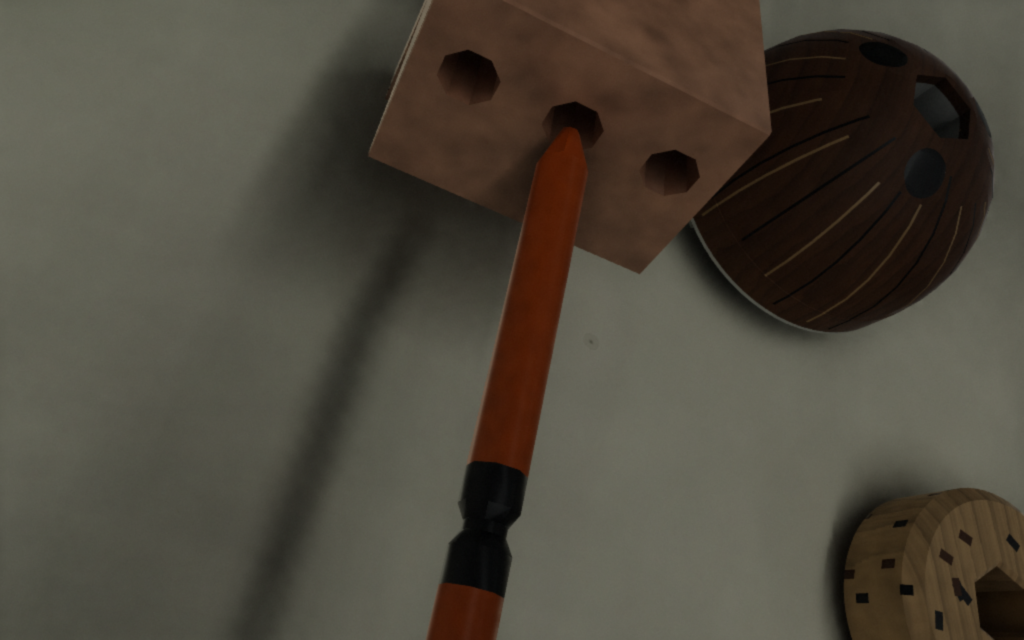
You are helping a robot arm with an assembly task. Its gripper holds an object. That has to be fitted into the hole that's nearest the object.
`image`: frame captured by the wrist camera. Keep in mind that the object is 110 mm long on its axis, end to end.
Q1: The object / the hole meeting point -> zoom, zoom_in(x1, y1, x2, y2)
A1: zoom_in(450, 80, 720, 350)
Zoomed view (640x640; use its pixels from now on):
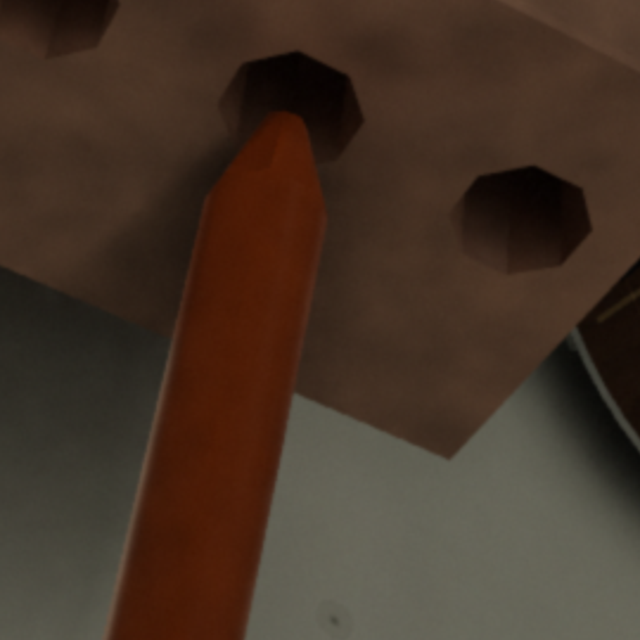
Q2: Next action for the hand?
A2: Swing the object's back end 2.9° right and 12.1° toward the camera, pivoting on its leading end. Shift the object 1 mm toward the camera. Then slide it straight in.
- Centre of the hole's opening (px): [290, 112]
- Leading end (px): [284, 126]
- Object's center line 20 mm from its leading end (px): [221, 416]
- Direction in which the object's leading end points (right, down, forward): [0.20, -0.88, 0.44]
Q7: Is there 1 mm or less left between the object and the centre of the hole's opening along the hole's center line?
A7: Yes
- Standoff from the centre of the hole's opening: 0 mm
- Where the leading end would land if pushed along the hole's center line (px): [284, 121]
